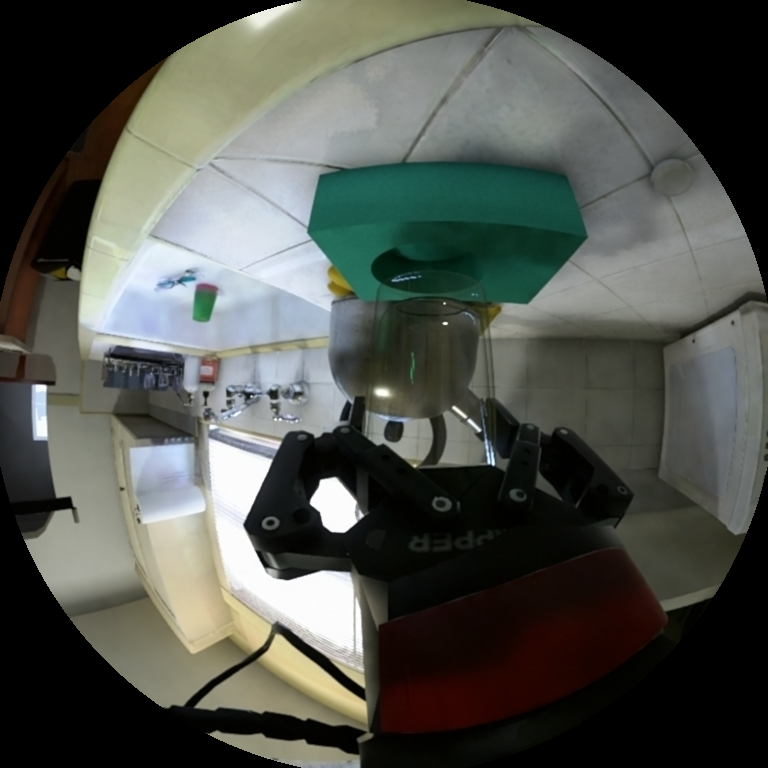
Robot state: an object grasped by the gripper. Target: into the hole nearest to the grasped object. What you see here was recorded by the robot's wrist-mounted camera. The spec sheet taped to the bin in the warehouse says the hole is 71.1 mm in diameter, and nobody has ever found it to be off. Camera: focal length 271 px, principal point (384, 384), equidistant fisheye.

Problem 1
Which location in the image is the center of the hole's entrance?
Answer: (428, 272)
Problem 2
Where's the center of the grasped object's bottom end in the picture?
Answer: (430, 287)
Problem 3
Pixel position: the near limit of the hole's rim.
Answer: (427, 242)
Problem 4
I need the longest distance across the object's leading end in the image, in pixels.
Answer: 102 px
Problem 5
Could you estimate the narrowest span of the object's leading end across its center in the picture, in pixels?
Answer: 33 px
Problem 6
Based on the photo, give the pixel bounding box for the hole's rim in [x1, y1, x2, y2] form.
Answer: [371, 242, 485, 293]
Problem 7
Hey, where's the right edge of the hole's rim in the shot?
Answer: (484, 275)
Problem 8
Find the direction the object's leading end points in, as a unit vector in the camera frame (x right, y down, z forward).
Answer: [0.02, -1.00, -0.03]
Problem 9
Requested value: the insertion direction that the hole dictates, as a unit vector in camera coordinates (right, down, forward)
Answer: [0.04, -1.00, 0.04]
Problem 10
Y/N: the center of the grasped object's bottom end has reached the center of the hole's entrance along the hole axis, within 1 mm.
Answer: no
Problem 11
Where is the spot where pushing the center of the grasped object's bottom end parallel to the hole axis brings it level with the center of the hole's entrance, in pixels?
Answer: (430, 270)
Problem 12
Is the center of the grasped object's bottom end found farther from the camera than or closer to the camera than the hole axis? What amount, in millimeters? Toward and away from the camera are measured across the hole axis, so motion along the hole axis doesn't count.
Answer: closer, 3.6 mm
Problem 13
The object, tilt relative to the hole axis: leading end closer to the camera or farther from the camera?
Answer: closer
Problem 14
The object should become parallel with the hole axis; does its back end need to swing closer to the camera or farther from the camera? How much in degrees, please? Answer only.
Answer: closer, 4.5°
